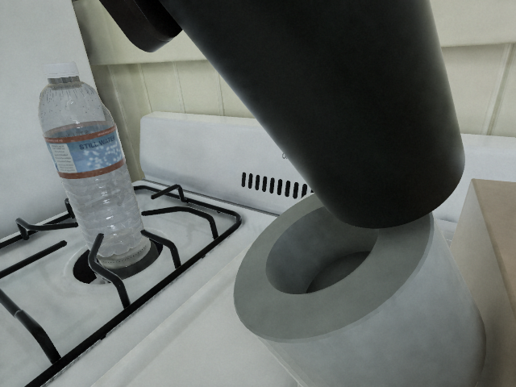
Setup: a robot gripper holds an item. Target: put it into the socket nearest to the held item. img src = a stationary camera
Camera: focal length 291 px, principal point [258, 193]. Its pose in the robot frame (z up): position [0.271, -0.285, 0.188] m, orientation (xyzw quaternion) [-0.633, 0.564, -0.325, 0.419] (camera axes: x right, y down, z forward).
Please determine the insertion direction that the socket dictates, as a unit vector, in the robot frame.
[0.04, -0.50, -0.87]

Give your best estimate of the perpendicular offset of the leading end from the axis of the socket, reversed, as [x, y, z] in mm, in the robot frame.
[-3.8, 25.0, -14.6]

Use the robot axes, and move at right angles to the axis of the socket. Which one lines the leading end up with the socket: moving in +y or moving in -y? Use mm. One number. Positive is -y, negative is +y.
-25.0

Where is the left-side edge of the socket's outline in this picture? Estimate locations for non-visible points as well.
[265, 269]

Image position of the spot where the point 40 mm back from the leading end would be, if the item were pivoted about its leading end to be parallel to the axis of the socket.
[318, 45]

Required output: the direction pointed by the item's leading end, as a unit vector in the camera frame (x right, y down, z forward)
[0.56, 0.53, 0.63]

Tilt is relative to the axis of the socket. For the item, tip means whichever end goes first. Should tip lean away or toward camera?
toward

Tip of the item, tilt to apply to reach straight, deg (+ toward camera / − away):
21°

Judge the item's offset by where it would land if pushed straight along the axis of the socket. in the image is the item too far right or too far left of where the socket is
too far right

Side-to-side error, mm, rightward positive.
29.2 mm

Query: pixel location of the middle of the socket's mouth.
[317, 242]

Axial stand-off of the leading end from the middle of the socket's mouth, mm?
12.6 mm

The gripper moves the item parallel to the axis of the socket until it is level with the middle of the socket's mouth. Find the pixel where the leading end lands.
[398, 200]

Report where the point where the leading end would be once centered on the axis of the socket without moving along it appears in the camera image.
[298, 215]
